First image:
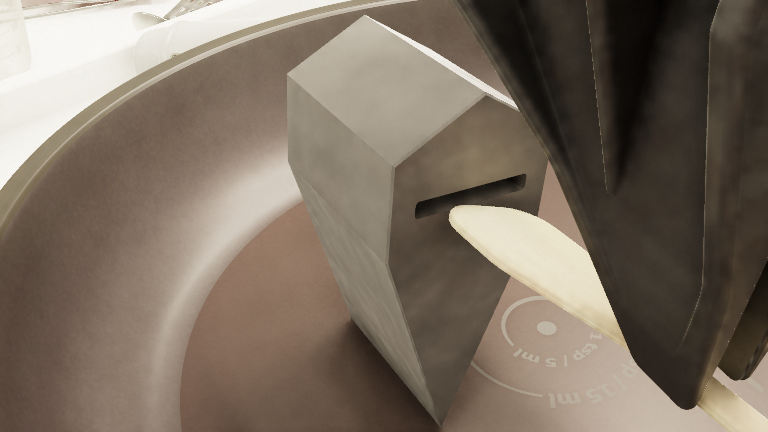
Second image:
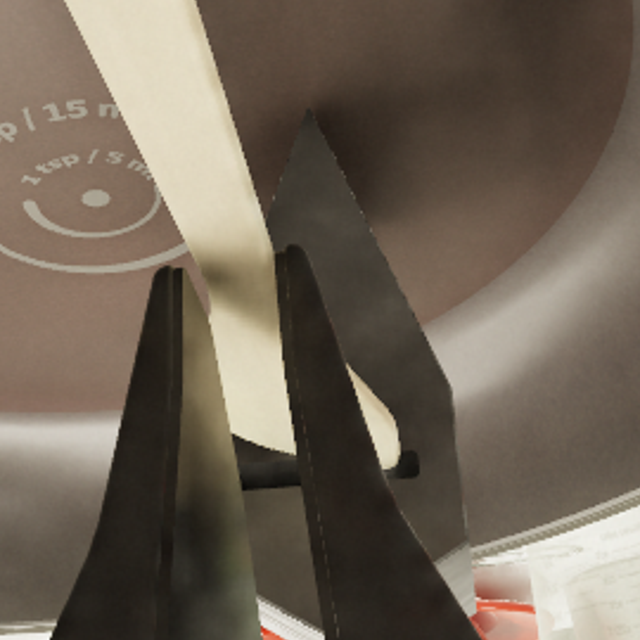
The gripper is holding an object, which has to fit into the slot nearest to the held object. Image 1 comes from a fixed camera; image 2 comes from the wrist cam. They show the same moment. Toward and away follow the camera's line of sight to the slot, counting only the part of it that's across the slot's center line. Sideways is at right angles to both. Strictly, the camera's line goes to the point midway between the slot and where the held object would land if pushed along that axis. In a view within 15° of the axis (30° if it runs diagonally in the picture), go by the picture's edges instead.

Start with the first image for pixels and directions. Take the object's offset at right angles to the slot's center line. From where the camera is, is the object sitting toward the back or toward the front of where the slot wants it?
back
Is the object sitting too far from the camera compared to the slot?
Yes
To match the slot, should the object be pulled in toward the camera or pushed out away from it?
Pulled in
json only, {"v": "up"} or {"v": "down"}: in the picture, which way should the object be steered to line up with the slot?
{"v": "up"}
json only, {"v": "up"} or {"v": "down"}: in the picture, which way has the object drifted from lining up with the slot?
{"v": "down"}
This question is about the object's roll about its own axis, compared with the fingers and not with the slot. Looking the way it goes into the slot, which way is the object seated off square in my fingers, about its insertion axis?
Clockwise
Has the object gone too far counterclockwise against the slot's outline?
No
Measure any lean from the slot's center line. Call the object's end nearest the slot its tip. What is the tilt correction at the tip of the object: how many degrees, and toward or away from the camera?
3° toward the camera
